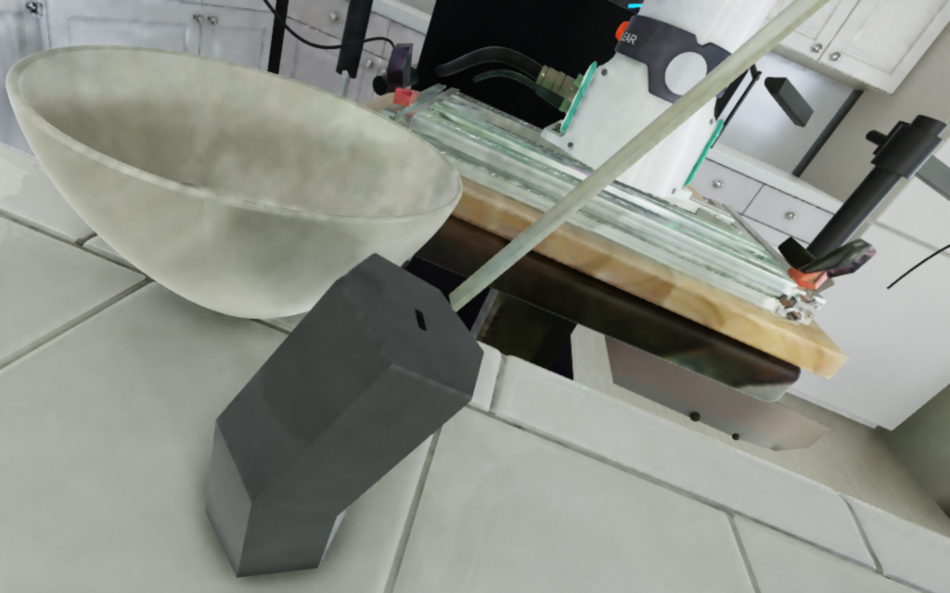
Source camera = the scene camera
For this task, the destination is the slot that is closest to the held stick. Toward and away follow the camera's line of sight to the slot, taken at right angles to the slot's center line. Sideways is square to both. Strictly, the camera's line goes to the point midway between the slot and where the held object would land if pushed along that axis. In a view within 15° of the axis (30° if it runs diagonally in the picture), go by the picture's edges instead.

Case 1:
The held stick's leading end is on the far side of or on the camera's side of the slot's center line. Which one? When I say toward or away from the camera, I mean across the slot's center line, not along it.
Far side
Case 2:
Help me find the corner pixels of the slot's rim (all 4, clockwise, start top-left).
(414, 308), (422, 312), (427, 331), (418, 327)
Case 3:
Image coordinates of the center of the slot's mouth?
(420, 319)
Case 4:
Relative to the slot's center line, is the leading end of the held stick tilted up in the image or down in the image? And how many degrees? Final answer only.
Up, 4.3°
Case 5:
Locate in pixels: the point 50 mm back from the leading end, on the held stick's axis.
(681, 110)
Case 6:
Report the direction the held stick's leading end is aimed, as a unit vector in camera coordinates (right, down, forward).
[-0.74, 0.62, 0.26]
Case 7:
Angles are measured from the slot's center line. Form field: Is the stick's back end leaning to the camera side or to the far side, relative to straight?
The back end leans 4.1° to the far side.
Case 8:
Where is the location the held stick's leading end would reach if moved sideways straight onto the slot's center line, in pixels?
(443, 297)
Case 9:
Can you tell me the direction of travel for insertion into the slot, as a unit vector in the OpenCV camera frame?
[-0.68, 0.66, 0.33]
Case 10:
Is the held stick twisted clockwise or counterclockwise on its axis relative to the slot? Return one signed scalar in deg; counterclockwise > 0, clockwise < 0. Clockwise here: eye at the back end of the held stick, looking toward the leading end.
-7.9
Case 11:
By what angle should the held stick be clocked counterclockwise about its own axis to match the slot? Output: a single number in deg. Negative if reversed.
7.9
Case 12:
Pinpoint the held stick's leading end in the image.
(452, 303)
